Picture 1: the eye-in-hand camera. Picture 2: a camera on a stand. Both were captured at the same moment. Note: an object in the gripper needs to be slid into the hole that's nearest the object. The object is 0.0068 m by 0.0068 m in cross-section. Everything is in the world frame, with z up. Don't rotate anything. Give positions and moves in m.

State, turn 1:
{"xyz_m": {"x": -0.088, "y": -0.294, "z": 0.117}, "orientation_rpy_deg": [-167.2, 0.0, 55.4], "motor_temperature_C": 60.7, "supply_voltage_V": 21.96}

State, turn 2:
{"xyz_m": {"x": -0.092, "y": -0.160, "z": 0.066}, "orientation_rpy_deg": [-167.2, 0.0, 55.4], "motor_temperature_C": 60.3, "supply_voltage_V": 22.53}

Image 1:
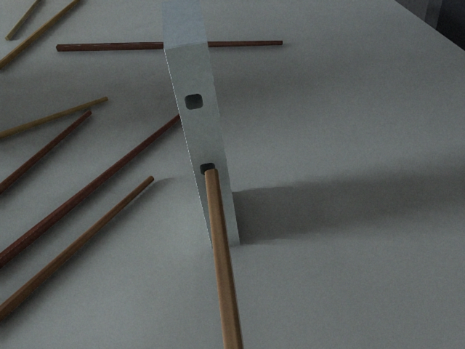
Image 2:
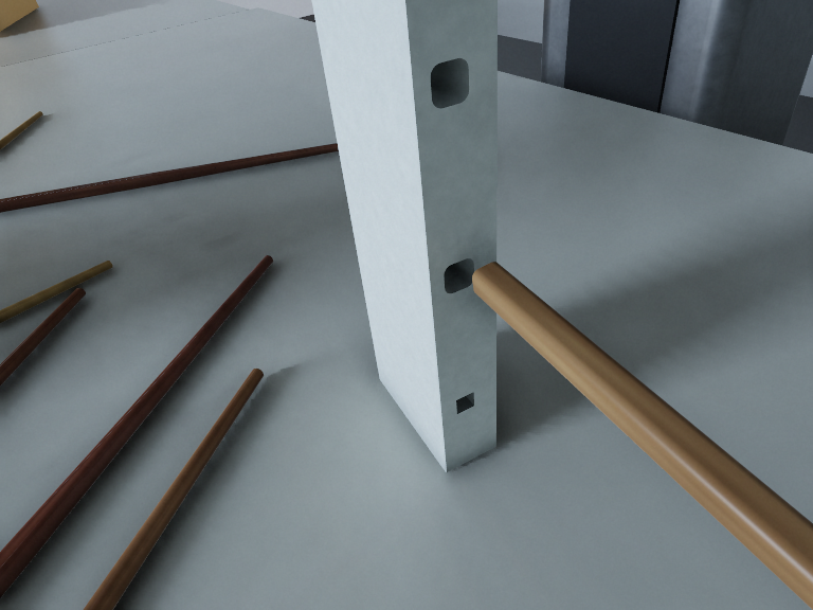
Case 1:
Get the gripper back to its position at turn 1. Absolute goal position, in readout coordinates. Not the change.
{"x": -0.088, "y": -0.294, "z": 0.117}

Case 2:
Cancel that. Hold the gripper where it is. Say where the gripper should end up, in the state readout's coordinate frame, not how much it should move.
{"x": -0.092, "y": -0.160, "z": 0.066}
